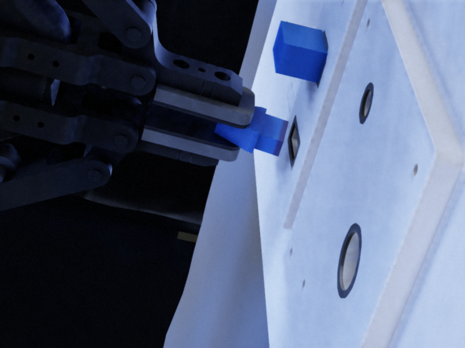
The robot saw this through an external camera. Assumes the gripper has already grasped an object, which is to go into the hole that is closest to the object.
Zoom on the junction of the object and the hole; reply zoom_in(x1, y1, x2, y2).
zoom_in(210, 100, 310, 200)
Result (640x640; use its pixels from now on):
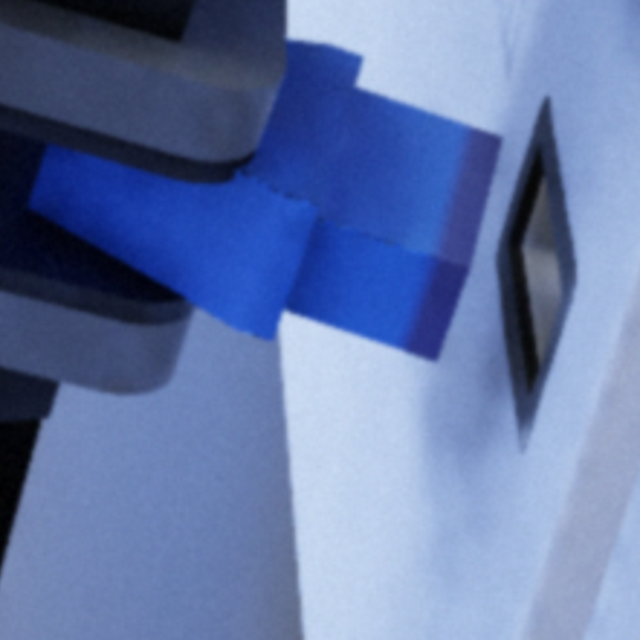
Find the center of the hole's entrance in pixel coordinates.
(534, 267)
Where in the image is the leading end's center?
(471, 248)
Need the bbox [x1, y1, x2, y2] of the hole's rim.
[506, 138, 563, 401]
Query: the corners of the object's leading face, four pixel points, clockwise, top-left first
(504, 136), (470, 269), (436, 363), (471, 227)
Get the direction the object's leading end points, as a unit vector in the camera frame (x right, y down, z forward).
[0.95, 0.32, 0.01]
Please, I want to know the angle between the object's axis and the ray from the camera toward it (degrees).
88 degrees
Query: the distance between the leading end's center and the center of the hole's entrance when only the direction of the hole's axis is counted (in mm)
4.6 mm
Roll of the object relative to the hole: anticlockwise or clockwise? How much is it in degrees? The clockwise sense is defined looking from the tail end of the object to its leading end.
0 degrees
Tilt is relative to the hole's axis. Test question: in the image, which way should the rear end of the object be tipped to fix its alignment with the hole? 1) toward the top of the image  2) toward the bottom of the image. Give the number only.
2
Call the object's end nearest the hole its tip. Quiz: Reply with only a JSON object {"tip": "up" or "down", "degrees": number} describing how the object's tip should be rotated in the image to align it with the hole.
{"tip": "up", "degrees": 7}
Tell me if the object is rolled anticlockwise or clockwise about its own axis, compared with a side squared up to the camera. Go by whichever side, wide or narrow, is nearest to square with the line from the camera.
clockwise
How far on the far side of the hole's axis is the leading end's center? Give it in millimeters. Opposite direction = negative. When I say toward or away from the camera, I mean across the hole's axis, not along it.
-3.0
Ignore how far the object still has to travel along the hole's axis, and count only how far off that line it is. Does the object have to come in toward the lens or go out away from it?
out
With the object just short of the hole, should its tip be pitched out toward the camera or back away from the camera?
Back away from the camera
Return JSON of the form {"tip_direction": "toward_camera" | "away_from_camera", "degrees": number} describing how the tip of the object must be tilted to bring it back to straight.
{"tip_direction": "away_from_camera", "degrees": 8}
